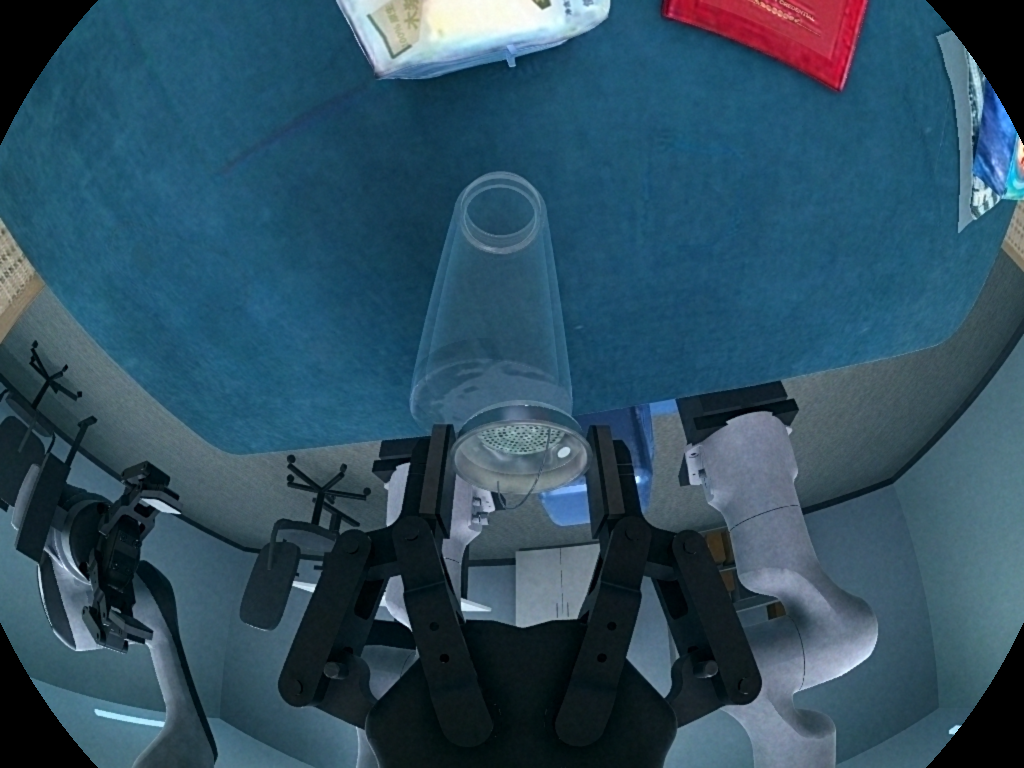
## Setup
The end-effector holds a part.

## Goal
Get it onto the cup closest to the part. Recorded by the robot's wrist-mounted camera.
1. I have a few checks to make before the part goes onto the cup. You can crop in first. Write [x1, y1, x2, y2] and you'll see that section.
[350, 180, 750, 580]
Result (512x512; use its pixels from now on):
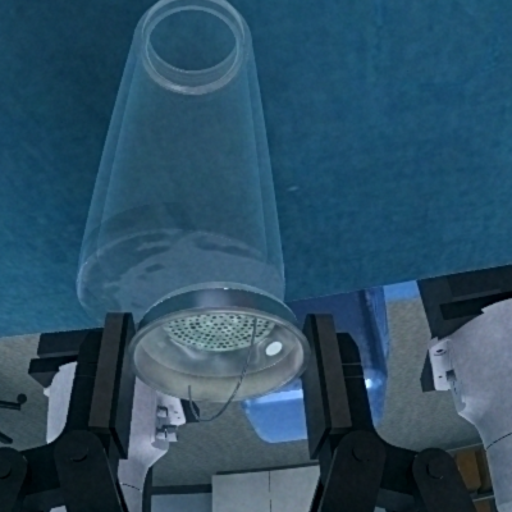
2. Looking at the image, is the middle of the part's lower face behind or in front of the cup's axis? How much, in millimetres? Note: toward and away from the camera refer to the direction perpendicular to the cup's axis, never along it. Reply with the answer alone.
4 mm in front
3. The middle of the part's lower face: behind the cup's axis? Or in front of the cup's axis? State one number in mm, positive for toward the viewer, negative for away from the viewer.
+4
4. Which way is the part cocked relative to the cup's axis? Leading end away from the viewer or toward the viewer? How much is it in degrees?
3 deg away
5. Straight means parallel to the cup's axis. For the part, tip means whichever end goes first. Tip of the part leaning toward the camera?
No
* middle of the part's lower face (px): (218, 319)
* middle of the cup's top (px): (179, 299)
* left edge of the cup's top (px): (76, 297)
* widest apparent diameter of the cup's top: 210 px
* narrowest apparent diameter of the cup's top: 121 px
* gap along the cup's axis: 10 mm
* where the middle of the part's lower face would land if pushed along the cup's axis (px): (218, 293)
